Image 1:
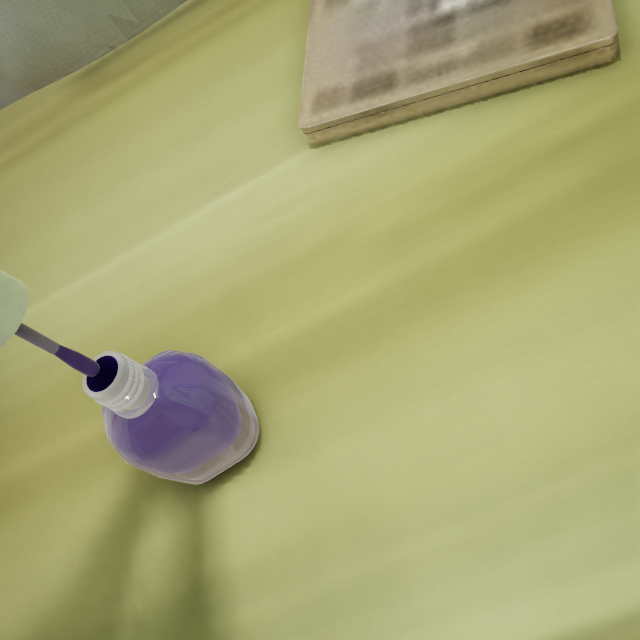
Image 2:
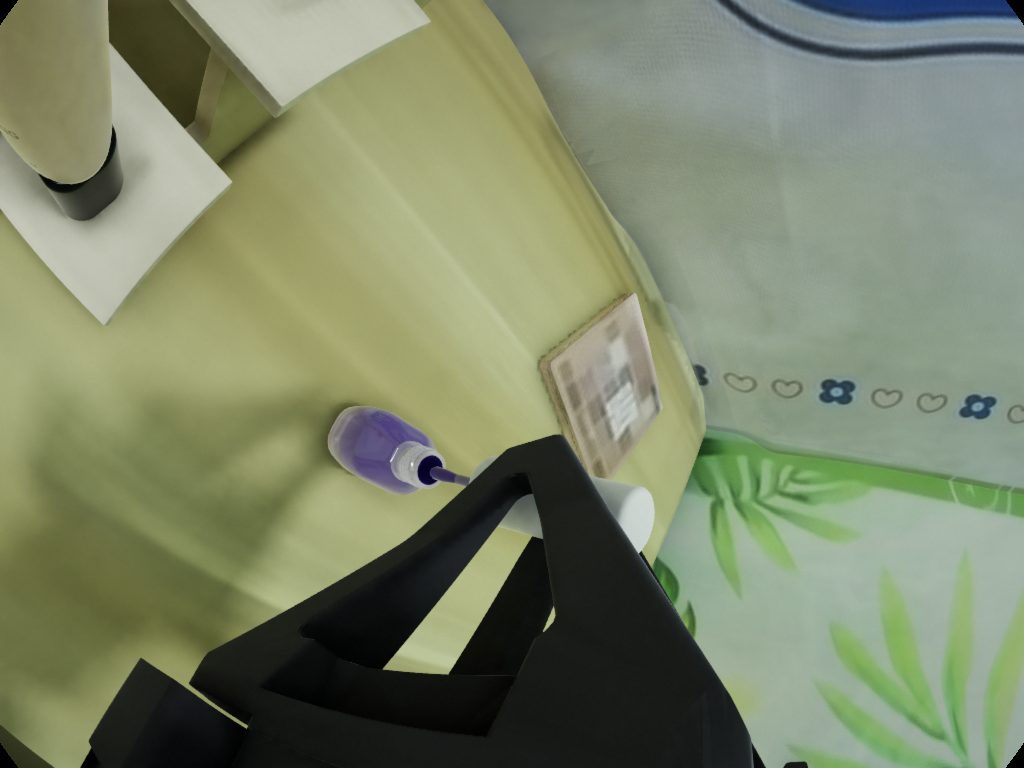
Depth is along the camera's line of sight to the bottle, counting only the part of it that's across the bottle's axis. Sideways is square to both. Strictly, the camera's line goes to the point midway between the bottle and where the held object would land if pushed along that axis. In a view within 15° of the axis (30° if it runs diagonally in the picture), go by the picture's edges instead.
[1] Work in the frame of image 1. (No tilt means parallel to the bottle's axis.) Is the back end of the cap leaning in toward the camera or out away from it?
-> away
